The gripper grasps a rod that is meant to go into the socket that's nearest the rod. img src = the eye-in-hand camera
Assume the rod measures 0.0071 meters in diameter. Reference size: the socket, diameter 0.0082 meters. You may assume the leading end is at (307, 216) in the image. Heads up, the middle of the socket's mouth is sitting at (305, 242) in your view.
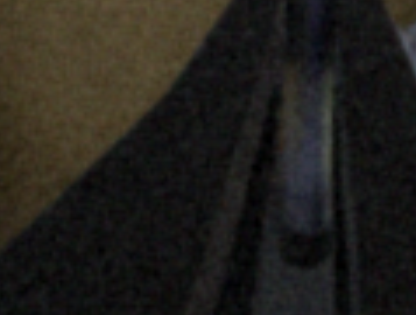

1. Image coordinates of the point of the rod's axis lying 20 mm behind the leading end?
(309, 116)
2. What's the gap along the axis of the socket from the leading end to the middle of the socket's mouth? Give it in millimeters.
2 mm
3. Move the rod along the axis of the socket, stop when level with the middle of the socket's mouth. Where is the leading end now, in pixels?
(308, 226)
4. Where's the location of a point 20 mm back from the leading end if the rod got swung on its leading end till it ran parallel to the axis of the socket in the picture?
(295, 115)
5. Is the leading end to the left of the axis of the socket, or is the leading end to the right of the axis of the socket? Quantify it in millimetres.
1 mm right
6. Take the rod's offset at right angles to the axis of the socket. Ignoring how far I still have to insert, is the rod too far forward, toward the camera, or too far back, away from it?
It's too far back.
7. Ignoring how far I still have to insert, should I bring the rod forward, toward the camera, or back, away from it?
I should bring it forward.
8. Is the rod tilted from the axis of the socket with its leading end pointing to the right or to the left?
Left
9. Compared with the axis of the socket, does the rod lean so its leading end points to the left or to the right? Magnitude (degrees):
6° left
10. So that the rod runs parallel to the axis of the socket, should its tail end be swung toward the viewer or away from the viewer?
Away
